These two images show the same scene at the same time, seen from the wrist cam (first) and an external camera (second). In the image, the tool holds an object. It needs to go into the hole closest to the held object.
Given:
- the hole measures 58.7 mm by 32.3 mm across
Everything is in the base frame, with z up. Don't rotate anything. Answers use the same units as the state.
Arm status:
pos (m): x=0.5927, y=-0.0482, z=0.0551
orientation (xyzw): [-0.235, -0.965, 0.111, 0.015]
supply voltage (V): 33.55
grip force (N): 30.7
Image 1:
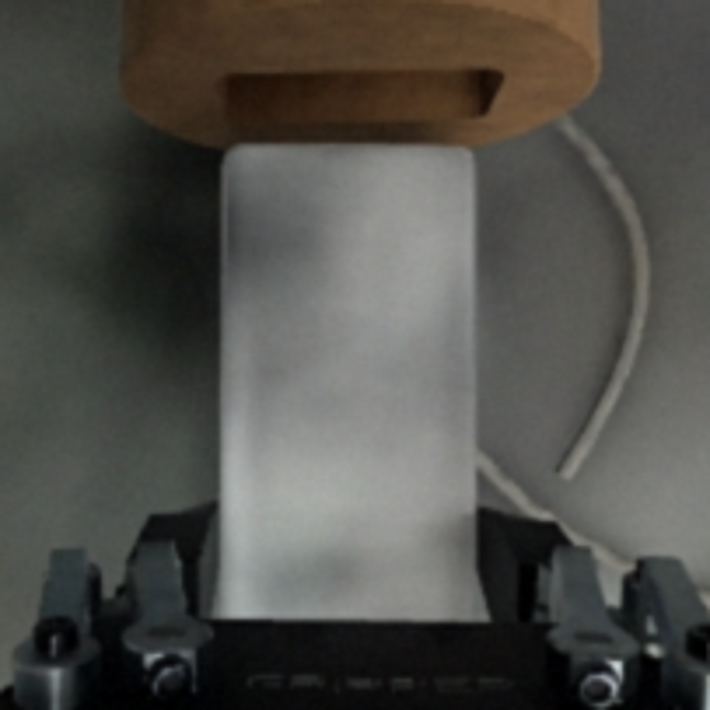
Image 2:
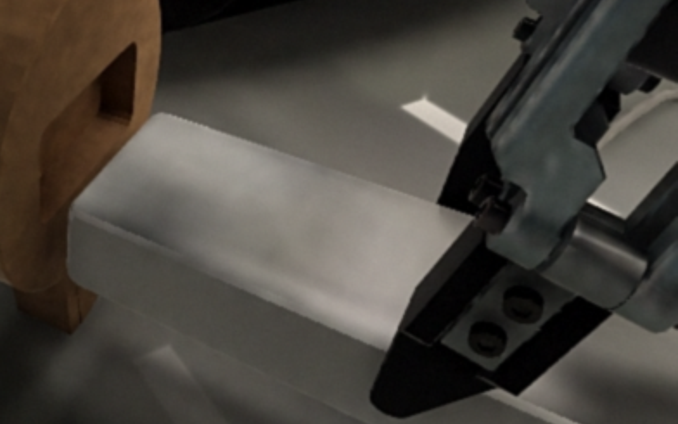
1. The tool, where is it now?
x=0.5927, y=-0.0482, z=0.0551
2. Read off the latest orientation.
[-0.235, -0.965, 0.111, 0.015]
